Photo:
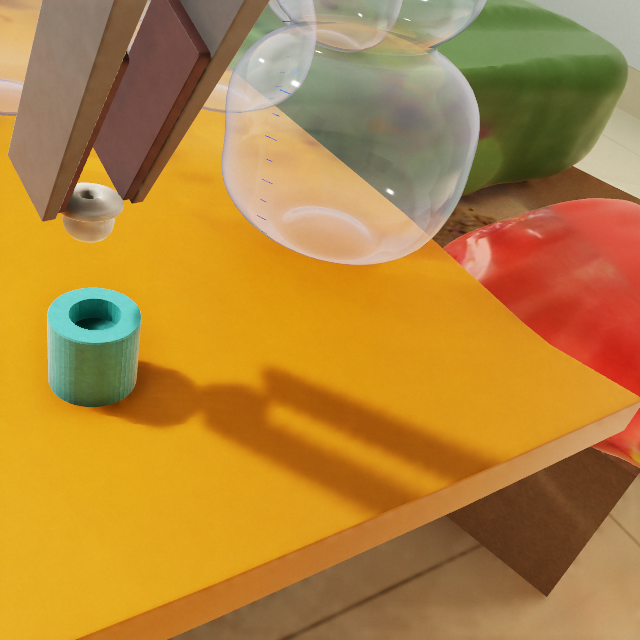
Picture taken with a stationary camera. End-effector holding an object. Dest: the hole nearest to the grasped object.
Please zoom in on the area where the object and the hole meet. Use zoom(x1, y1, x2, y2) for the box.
zoom(10, 170, 210, 370)
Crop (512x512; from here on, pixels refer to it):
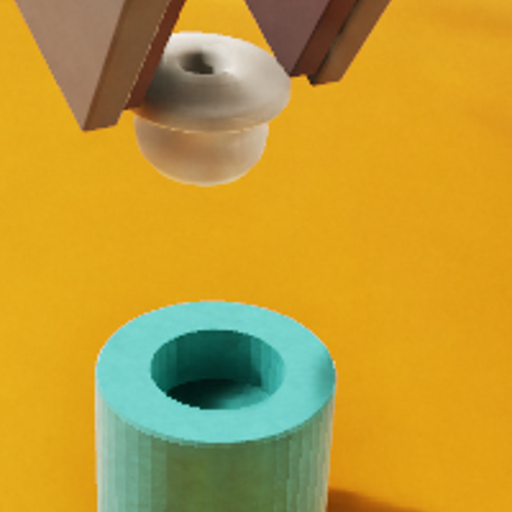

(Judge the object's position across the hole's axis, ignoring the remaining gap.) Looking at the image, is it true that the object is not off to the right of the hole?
Yes

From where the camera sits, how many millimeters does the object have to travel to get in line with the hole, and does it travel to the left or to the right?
2.4 mm, to the right

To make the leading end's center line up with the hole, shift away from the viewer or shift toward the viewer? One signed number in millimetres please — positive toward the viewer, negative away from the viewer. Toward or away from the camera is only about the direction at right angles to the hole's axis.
7.7

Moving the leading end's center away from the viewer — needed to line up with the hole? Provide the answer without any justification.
no

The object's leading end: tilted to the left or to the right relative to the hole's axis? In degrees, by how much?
0°
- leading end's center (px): [200, 160]
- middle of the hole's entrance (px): [218, 368]
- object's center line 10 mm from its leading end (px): [202, 74]
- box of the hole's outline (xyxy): [149, 329, 285, 409]
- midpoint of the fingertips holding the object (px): [176, 17]
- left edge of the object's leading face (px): [139, 156]
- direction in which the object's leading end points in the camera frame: [-0.21, 0.79, 0.58]
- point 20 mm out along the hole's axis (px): [223, 214]
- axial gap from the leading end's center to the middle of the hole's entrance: 21.5 mm
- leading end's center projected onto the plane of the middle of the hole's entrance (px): [196, 325]
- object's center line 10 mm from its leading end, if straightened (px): [202, 75]
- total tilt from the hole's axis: 1°
